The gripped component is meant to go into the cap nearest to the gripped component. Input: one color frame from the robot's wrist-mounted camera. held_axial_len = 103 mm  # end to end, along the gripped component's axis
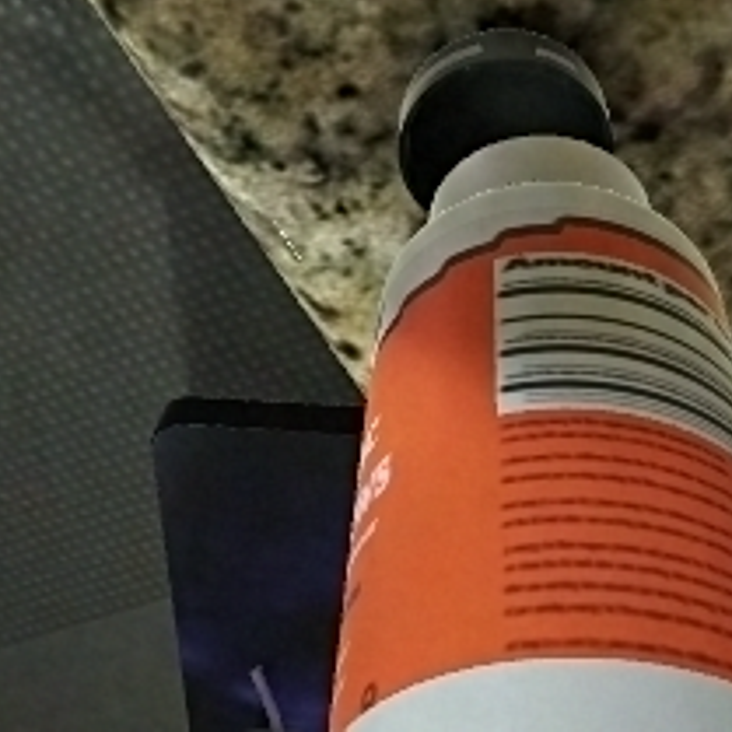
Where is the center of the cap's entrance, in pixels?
[505, 155]
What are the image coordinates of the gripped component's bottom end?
[538, 227]
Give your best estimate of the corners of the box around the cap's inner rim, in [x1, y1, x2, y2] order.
[403, 65, 607, 238]
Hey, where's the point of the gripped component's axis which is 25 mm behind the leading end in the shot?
[547, 333]
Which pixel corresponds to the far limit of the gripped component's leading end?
[546, 308]
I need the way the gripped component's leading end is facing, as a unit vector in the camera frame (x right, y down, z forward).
[0.08, -0.52, 0.85]
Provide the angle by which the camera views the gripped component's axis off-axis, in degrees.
38.6°
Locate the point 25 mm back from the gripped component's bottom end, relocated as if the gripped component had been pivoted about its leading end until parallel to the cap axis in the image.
[550, 326]
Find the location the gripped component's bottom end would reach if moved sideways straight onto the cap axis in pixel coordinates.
[510, 220]
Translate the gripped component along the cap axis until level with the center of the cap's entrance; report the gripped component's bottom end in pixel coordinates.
[530, 161]
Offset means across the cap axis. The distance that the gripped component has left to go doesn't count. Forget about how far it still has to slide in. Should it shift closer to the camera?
Yes
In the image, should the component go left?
Yes
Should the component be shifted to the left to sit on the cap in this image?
Yes
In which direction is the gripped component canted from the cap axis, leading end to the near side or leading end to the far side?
Near side
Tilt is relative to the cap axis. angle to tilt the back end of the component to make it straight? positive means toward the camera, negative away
+2.8°
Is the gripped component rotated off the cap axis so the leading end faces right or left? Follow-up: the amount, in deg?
Right, 1.4°
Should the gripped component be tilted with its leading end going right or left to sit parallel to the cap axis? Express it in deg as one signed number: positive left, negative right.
1.4
